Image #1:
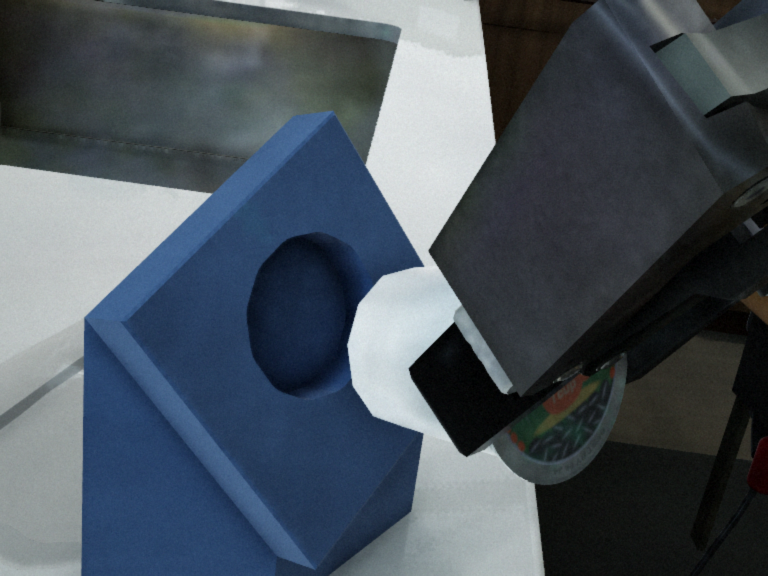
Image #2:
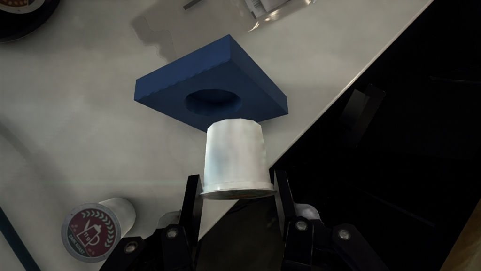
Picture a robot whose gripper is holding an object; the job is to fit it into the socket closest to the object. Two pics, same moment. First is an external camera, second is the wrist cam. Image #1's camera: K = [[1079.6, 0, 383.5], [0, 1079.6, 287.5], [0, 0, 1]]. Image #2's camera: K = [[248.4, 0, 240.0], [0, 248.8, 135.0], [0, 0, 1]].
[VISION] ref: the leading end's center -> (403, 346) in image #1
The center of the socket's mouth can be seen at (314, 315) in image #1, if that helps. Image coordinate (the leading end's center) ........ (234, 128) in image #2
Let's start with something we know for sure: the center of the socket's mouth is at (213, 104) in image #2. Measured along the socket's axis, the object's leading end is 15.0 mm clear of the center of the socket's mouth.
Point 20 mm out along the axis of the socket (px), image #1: (372, 320)
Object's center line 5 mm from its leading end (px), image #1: (418, 348)
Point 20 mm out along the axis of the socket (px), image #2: (213, 131)
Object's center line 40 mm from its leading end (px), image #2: (237, 186)
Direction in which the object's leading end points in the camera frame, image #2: [-0.05, -0.94, 0.35]
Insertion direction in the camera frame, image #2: [-0.05, -0.94, 0.35]
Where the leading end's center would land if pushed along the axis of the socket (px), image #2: (233, 109)
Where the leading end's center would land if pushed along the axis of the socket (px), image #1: (361, 342)

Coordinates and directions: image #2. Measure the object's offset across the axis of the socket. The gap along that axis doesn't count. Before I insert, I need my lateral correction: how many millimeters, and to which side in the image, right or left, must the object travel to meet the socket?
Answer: 14 mm, left

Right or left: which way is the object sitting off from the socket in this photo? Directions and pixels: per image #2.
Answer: right

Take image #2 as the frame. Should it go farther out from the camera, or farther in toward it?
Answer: Farther in toward the camera, 9 mm.

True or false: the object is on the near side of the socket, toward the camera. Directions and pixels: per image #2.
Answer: False
